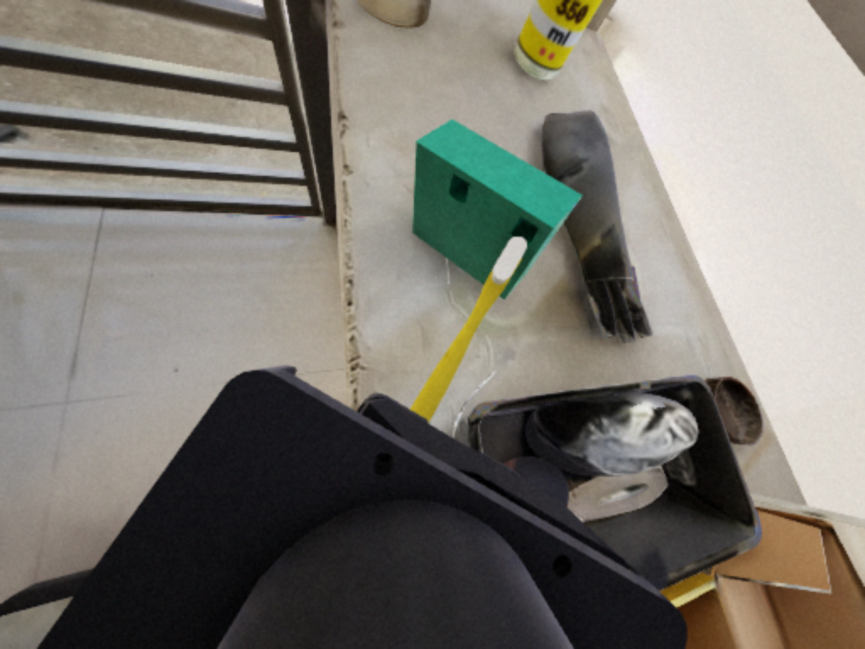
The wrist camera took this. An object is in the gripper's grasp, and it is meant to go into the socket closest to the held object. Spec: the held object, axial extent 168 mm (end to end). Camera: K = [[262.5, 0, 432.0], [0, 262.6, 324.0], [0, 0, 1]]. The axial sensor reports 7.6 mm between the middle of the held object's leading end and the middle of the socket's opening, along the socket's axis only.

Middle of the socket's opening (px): [523, 232]
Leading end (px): [519, 242]
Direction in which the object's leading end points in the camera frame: [0.52, -0.84, 0.19]
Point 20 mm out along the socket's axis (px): [506, 250]
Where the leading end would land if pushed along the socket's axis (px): [525, 236]
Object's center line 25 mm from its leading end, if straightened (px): [496, 267]

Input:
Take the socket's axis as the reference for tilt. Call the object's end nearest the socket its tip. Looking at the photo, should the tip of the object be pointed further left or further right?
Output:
It should be pointed further right.

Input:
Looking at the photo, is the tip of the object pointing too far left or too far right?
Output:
It's pointing too far left.

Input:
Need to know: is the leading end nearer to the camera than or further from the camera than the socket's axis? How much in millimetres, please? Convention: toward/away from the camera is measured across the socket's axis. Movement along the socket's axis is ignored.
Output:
Further, 1.2 mm

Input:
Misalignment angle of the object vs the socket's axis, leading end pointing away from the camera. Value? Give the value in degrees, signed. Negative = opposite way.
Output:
-12

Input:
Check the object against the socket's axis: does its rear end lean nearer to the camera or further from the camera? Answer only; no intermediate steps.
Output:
Further
